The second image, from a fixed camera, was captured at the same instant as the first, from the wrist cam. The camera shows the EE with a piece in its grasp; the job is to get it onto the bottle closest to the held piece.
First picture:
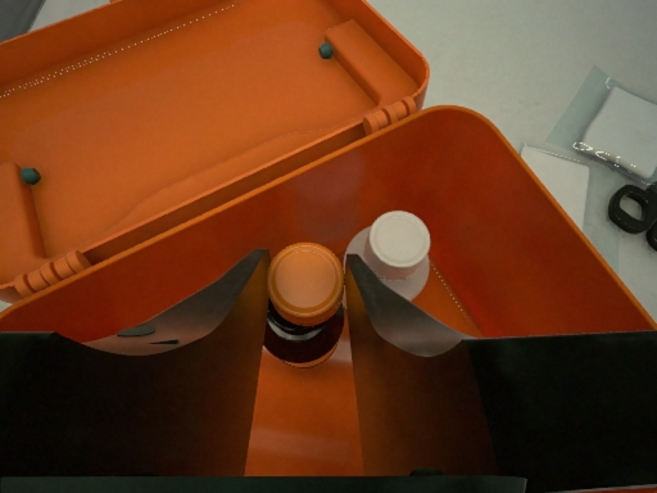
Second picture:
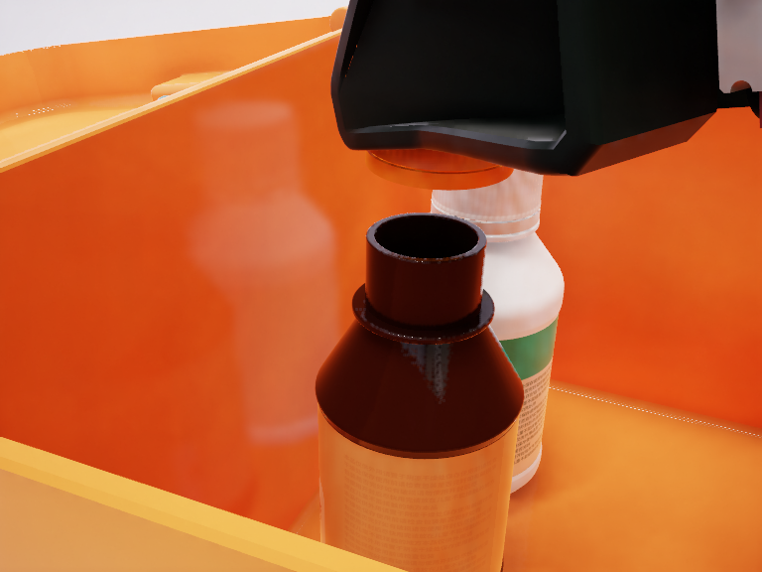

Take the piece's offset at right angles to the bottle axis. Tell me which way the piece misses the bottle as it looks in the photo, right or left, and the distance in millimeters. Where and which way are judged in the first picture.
Right, 5.2 millimeters

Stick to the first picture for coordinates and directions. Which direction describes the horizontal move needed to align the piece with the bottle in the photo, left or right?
Left

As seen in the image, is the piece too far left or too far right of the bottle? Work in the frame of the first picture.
Too far right

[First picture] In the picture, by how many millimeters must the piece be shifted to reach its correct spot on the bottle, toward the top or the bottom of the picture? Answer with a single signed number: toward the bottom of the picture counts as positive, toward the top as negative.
+3.0 mm

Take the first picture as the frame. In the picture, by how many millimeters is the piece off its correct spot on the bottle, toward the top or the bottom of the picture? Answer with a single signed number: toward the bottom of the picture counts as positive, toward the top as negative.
-3.0 mm
